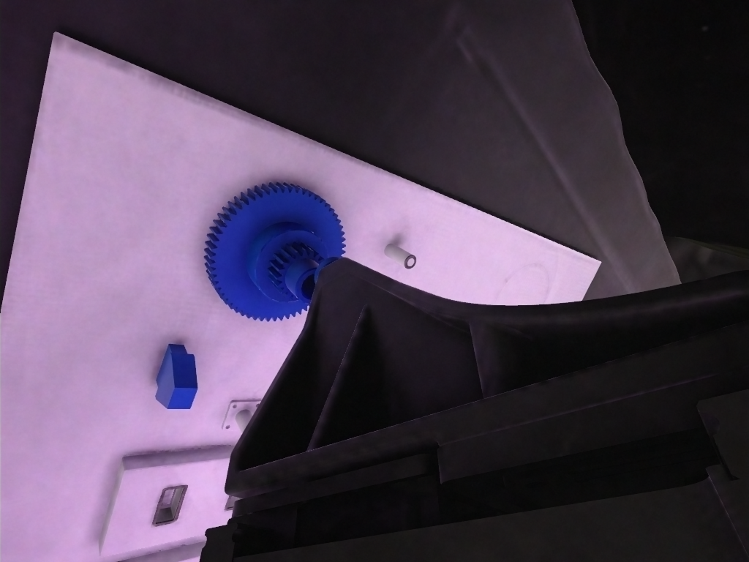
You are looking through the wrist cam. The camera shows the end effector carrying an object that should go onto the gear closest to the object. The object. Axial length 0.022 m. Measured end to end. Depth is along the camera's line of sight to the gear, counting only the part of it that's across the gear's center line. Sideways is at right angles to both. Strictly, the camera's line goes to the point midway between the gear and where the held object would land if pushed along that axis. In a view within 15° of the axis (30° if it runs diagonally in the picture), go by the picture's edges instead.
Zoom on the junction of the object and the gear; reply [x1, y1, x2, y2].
[250, 200, 370, 320]
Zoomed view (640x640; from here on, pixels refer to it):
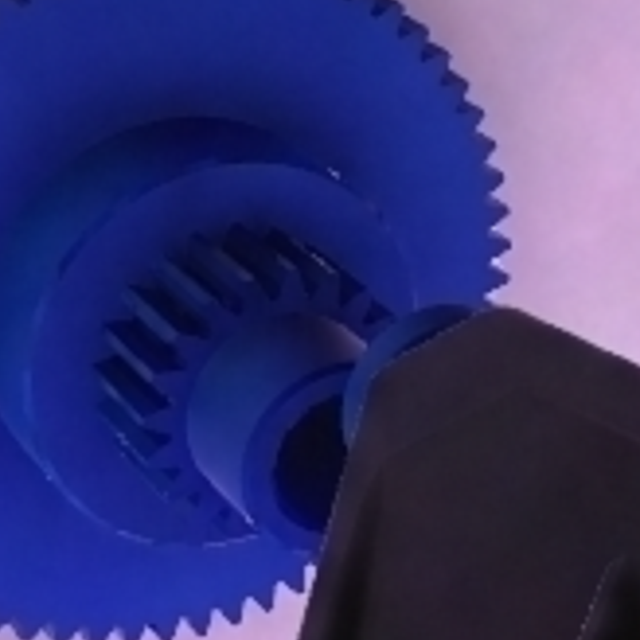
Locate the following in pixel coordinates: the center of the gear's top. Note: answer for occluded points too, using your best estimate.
(342, 462)
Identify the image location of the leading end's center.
(433, 398)
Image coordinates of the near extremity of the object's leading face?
(368, 340)
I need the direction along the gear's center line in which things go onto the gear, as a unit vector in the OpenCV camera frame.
[-0.54, -0.39, 0.74]
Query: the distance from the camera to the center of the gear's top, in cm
16.5 cm
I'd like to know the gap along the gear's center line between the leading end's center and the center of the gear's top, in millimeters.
2.5
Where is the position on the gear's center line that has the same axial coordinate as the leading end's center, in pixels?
(357, 476)
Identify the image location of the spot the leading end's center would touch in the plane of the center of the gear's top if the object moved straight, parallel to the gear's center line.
(417, 385)
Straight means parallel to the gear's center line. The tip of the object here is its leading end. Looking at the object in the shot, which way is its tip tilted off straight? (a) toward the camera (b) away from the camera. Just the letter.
b
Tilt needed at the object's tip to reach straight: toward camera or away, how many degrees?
Toward, 4°
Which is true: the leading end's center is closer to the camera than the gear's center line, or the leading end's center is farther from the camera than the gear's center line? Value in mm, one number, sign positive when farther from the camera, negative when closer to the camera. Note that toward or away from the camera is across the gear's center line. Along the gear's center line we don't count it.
0.5
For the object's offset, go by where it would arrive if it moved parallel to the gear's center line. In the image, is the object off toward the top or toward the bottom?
Top
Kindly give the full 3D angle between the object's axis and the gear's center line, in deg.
4
